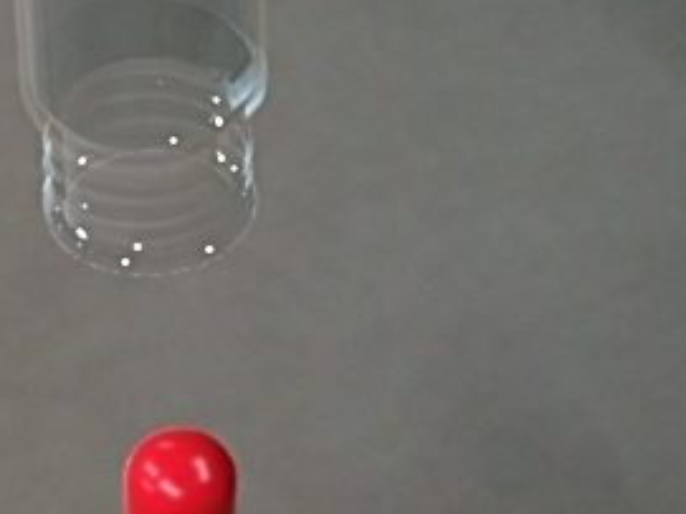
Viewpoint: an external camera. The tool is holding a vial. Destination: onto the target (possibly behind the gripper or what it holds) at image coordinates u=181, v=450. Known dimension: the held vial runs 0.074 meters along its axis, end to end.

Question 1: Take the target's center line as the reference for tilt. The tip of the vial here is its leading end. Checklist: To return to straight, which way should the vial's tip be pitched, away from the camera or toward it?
The tip should be pitched 6° away from the camera.

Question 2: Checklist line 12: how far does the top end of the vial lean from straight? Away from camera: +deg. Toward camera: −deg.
6°

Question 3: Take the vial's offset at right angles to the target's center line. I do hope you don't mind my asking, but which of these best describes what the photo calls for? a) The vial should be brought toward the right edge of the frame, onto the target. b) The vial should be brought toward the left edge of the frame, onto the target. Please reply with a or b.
a

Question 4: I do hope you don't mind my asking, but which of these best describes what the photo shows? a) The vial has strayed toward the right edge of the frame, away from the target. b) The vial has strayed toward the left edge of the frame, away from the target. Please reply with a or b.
b

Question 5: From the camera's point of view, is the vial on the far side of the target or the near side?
The far side

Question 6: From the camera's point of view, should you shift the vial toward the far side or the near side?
The near side

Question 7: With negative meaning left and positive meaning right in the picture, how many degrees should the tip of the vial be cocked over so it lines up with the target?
-2°

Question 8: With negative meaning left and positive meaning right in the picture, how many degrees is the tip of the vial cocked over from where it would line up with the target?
2°
